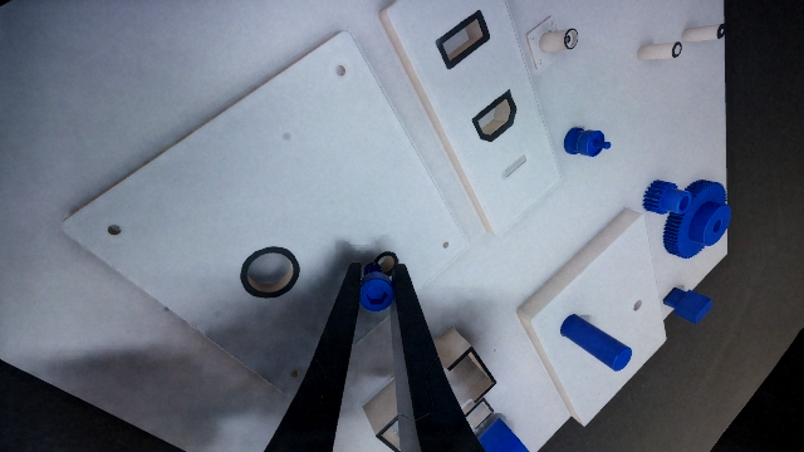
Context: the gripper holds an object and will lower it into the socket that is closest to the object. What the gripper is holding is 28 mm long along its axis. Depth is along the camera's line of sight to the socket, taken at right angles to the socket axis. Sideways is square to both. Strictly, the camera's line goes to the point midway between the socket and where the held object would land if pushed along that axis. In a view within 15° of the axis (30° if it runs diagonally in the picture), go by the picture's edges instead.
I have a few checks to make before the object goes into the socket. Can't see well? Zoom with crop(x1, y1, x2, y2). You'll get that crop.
crop(310, 220, 440, 350)
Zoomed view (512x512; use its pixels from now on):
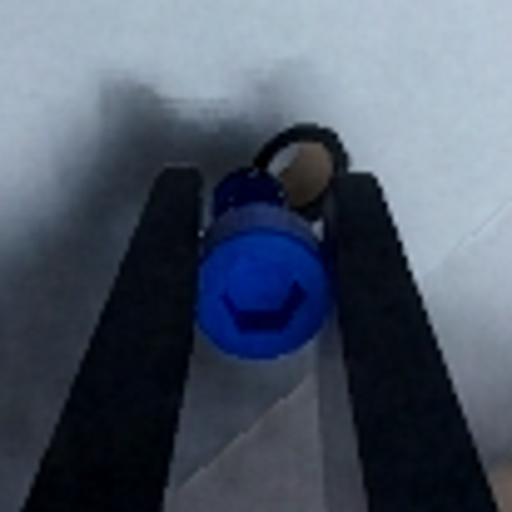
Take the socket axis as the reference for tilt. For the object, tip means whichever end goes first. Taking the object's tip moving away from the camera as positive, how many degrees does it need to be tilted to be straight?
-20°
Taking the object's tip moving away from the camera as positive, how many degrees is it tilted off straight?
20°
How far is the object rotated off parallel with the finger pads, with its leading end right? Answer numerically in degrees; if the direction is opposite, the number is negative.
0
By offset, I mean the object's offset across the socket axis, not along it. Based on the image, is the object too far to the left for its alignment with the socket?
Yes
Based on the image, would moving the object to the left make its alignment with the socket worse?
Yes
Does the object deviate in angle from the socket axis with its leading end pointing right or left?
Right
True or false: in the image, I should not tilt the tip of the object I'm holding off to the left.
False
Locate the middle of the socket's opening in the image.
[300, 176]
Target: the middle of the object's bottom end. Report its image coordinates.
[248, 201]
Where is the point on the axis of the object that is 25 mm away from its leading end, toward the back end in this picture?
[257, 281]
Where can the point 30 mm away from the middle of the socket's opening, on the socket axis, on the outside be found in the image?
[425, 301]
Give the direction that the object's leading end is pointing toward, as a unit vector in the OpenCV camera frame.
[-0.11, -0.18, 0.98]
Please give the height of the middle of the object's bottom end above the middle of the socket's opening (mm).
3 mm
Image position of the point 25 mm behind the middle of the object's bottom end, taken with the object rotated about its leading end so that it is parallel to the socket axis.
[345, 310]
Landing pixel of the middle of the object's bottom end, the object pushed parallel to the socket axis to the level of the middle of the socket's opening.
[239, 191]
